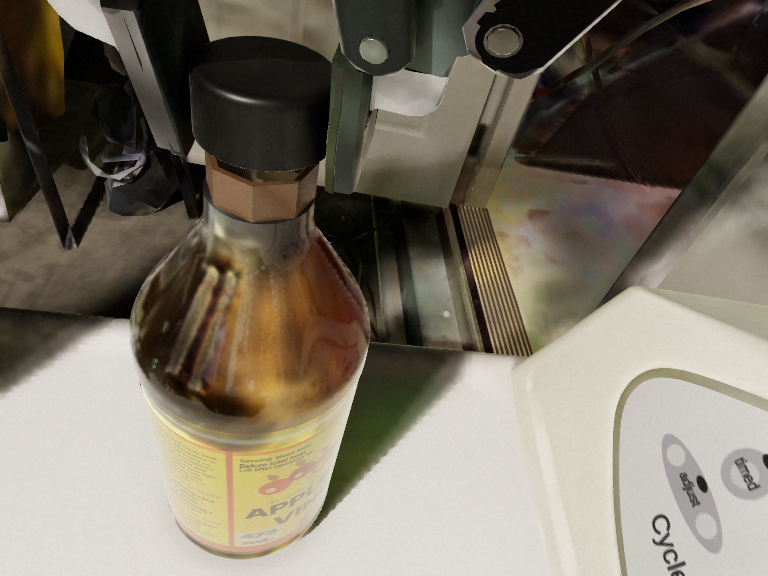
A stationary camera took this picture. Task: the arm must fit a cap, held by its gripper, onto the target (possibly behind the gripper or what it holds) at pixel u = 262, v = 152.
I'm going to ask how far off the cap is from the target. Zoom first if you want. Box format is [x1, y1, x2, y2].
[180, 40, 370, 230]
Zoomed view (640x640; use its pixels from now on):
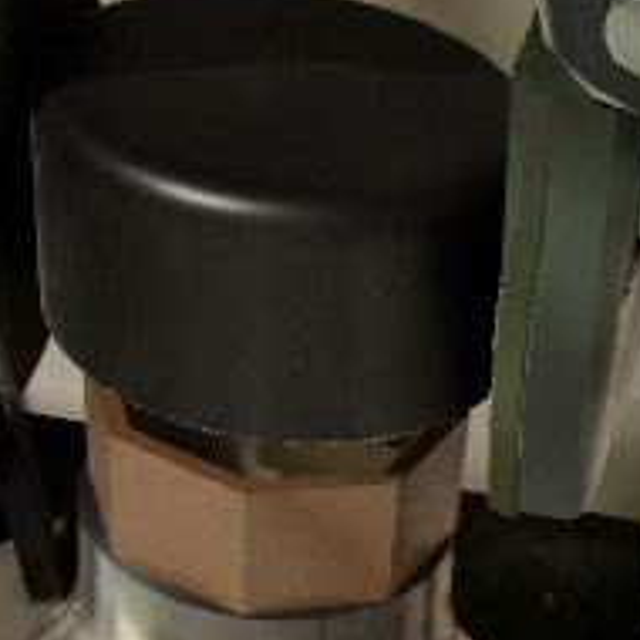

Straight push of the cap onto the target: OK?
Not yet. Move the cap 2.5 mm towards the camera. Then guide it straight on.
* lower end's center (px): (289, 311)
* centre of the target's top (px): (278, 379)
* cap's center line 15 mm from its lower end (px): (294, 90)
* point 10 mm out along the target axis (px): (283, 243)
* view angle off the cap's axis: 59.3°
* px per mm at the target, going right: 15.4
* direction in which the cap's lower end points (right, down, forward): [-0.18, 0.69, 0.70]
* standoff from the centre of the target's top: 3.7 mm
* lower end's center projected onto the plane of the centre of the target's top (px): (287, 359)
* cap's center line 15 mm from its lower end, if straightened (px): (297, 92)
